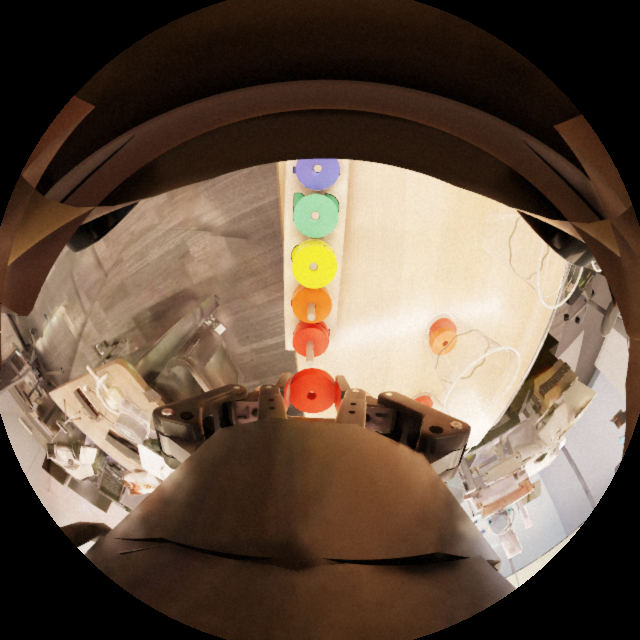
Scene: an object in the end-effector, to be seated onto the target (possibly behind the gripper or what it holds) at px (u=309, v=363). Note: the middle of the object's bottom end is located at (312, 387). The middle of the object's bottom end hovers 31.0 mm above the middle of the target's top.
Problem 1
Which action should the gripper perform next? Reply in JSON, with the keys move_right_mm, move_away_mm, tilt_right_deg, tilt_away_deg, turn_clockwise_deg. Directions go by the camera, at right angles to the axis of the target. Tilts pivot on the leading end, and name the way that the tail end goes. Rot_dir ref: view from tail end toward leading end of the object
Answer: {"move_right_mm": -2.2, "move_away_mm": 0.5, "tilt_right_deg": 1, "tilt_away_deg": 12, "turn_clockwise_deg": 0}

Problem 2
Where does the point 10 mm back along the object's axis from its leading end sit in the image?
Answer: (312, 395)

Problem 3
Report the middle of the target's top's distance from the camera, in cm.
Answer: 20.7 cm

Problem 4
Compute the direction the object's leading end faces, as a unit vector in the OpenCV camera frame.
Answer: [-0.01, -0.29, 0.96]

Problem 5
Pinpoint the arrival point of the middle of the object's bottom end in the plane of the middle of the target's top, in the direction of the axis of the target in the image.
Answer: (312, 363)

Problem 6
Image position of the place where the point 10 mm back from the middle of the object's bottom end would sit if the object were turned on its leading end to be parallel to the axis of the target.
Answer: (312, 397)
